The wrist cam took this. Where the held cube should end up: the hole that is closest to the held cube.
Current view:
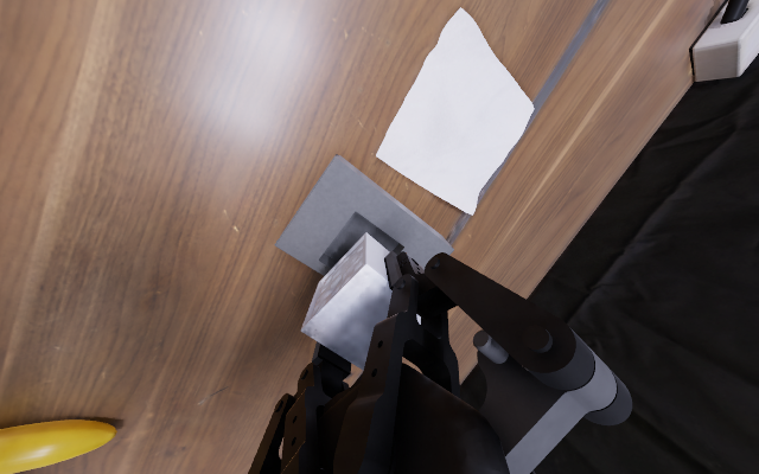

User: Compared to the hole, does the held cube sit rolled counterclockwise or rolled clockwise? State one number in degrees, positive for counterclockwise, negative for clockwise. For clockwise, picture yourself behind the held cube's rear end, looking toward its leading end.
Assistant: -5.0
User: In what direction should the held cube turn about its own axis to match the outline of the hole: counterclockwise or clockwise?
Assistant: counterclockwise
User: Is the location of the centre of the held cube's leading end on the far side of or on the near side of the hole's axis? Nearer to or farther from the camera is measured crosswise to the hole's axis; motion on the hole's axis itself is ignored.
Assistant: far side
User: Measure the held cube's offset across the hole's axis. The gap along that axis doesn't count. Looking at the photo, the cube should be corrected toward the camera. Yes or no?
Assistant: Yes
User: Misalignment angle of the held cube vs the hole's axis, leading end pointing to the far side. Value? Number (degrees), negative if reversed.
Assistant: 1.0
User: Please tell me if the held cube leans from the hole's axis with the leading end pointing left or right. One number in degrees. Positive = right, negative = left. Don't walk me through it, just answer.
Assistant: -0.5
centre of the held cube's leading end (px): (367, 278)
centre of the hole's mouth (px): (361, 253)
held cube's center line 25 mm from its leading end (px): (368, 297)
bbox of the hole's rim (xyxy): [318, 211, 404, 290]
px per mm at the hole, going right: 1.1
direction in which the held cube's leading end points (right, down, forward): [-0.06, -0.33, 0.94]
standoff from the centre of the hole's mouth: 31 mm
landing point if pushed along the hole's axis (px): (367, 260)
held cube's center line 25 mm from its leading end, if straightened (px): (367, 298)
